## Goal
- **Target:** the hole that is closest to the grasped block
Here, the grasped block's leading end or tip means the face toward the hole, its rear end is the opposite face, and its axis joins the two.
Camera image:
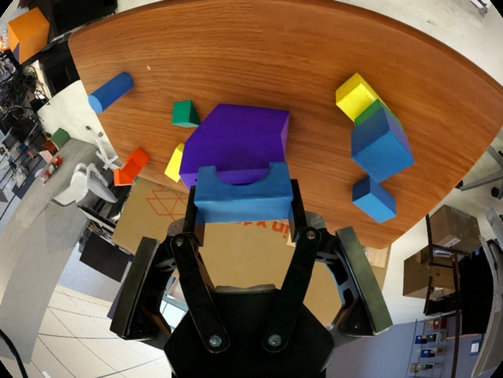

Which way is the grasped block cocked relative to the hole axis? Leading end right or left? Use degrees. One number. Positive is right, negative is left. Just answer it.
0

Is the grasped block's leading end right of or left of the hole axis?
right

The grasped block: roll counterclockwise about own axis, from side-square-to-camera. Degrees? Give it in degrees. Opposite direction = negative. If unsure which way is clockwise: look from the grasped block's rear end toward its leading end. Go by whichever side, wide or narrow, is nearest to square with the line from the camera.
4

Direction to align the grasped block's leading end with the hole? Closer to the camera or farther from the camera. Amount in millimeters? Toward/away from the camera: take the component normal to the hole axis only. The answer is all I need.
farther, 28.9 mm

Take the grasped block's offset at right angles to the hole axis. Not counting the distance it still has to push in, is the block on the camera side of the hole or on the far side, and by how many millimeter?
On the camera side, 28.9 mm.

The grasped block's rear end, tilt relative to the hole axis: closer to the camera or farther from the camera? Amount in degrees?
closer, 5°

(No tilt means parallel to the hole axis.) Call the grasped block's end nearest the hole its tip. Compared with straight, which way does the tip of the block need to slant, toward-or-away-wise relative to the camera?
Toward the camera
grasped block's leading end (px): (244, 176)
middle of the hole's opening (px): (233, 186)
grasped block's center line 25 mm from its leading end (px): (244, 206)
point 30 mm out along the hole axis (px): (233, 218)
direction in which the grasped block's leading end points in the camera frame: [-0.03, -0.81, 0.58]
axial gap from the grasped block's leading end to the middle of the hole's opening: 9.6 mm
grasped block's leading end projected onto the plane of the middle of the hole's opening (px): (244, 166)
